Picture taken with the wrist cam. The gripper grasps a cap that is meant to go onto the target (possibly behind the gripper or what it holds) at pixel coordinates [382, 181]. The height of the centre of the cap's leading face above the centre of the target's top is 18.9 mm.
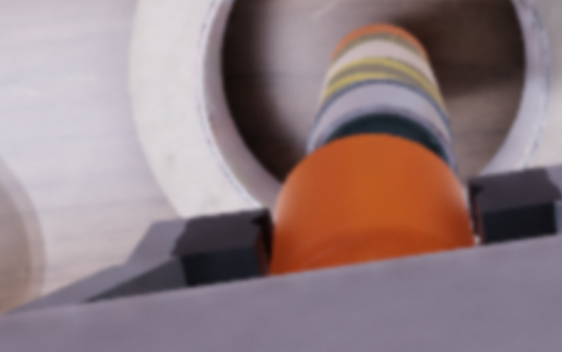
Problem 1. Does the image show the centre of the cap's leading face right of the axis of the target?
no
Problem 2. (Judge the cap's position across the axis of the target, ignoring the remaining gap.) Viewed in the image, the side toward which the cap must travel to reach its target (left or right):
Right
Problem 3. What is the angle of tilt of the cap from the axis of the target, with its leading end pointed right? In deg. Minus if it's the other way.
-2.5
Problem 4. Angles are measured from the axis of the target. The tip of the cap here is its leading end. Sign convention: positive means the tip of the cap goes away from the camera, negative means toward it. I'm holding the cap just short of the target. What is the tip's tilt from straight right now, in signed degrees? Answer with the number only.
-12.1
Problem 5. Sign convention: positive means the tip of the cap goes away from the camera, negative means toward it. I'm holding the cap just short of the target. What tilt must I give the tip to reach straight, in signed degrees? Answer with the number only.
12.1
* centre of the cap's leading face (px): [371, 219]
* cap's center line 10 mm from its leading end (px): [374, 259]
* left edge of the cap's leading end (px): [275, 222]
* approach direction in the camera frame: [-0.04, -0.30, 0.95]
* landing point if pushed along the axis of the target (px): [372, 181]
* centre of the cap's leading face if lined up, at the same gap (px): [382, 219]
